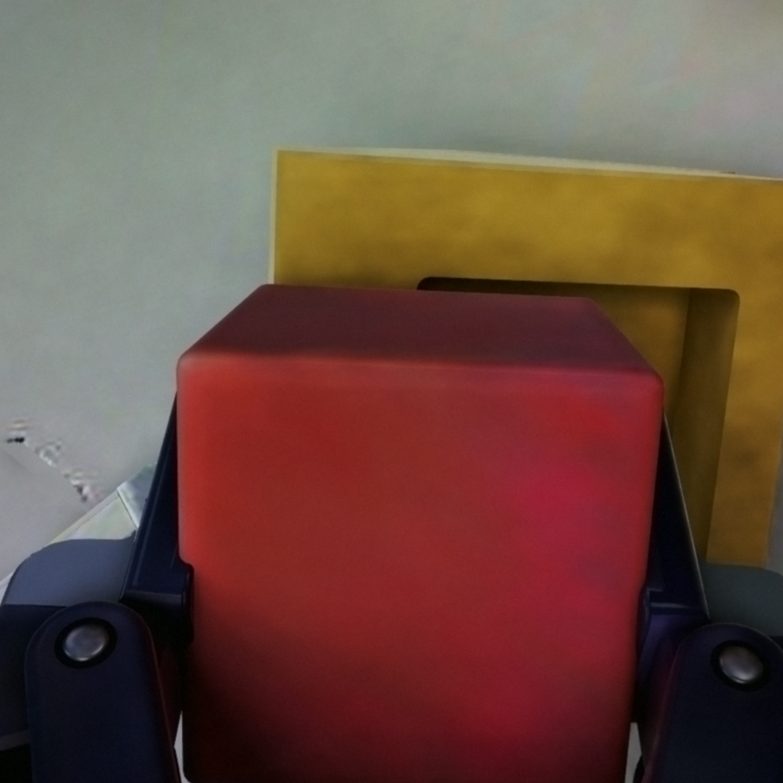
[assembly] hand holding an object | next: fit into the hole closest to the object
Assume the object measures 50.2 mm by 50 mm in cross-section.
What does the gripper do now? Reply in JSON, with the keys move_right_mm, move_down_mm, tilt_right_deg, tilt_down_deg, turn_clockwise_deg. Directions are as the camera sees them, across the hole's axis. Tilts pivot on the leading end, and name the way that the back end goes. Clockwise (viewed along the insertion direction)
{"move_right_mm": 27.9, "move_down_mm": 4.8, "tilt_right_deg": 10, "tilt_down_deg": 0, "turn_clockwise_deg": 1}
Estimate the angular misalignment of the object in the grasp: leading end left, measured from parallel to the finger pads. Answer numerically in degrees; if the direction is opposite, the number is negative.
-2
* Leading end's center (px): (420,452)
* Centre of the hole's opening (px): (568,445)
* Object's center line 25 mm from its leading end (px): (416,510)
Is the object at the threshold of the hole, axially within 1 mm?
No
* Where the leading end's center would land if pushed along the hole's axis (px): (406,425)
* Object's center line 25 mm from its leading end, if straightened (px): (449,509)
